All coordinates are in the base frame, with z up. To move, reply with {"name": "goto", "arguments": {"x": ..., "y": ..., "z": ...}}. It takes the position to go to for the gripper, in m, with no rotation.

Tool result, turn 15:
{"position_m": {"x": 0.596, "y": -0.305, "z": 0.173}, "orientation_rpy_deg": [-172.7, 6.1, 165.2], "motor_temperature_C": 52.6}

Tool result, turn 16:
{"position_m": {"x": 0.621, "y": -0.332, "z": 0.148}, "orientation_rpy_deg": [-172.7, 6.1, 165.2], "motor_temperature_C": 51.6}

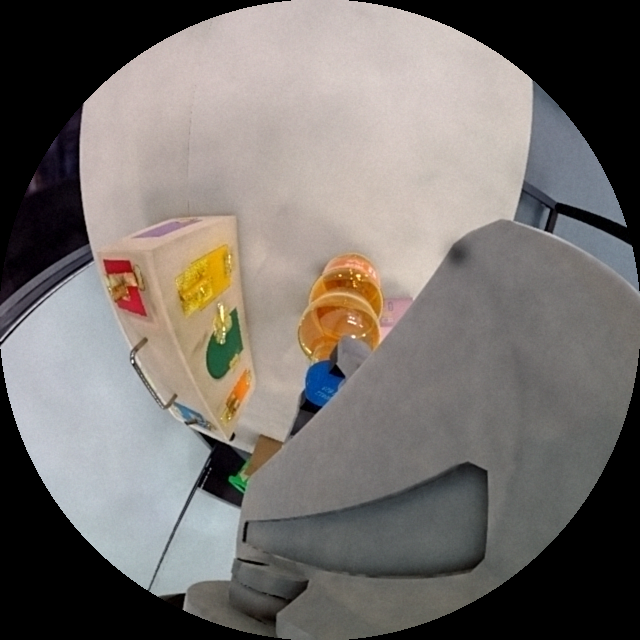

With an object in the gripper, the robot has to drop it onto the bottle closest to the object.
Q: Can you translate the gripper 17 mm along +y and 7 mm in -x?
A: {"name": "goto", "arguments": {"x": 0.614, "y": -0.315, "z": 0.148}}
